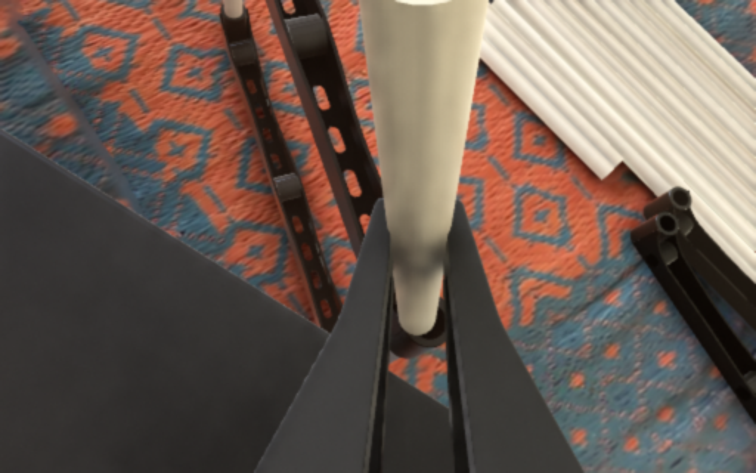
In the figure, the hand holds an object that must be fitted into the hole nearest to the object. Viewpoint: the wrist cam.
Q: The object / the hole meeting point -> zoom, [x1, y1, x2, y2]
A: [340, 220, 490, 370]
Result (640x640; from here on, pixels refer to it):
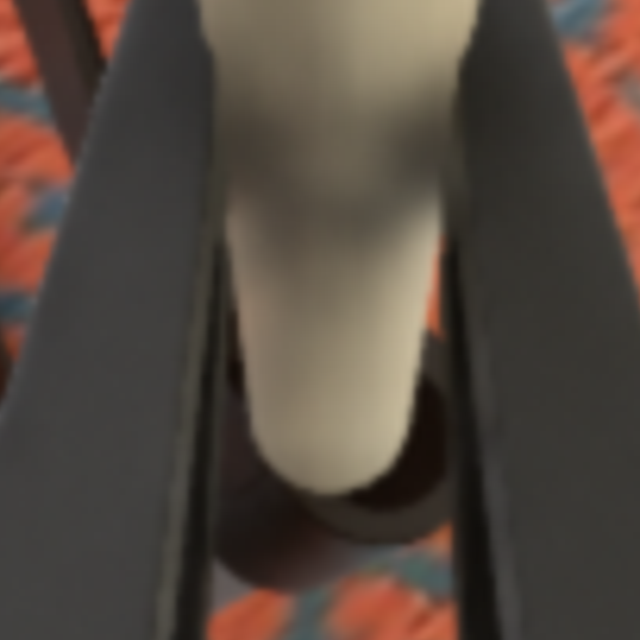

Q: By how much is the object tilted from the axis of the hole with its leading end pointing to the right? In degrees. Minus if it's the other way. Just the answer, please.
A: +13

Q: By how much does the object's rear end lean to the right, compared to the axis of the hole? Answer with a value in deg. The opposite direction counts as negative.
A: -13

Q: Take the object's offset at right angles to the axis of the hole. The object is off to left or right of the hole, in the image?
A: Left

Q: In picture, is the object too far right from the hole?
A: No

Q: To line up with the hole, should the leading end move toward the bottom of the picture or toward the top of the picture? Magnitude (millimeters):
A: Down, 0.6 mm

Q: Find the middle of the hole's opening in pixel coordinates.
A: (379, 433)

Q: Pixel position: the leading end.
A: (329, 413)

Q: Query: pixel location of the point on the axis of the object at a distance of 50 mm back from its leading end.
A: (332, 266)

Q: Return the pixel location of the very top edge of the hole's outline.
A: (377, 355)

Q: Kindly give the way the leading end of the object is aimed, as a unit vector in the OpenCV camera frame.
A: [0.06, 0.32, 0.95]

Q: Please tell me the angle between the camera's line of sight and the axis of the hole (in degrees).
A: 18°

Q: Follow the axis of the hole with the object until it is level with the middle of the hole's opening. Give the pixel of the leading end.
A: (316, 424)

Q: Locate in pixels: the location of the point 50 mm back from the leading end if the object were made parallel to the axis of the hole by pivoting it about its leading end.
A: (505, 269)
